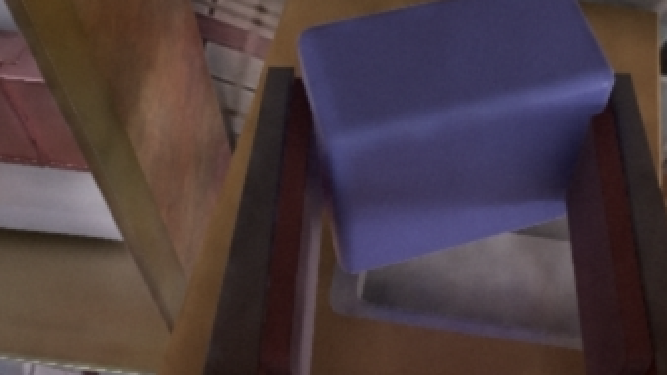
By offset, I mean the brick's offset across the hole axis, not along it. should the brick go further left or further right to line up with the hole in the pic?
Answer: further right

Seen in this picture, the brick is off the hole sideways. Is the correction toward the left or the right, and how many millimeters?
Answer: Toward the right, 9.4 mm

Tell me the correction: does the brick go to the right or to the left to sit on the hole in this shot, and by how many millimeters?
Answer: To the right, 9.4 millimeters

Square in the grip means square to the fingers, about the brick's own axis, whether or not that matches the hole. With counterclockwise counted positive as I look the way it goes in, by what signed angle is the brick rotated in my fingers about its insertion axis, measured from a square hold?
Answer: 16.9°

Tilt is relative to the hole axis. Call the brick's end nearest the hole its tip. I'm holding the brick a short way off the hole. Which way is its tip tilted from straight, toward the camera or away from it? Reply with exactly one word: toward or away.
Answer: away

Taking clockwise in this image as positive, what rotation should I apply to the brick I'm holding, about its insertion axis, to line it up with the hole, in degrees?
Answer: +25.6°

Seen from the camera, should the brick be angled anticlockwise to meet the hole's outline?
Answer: No
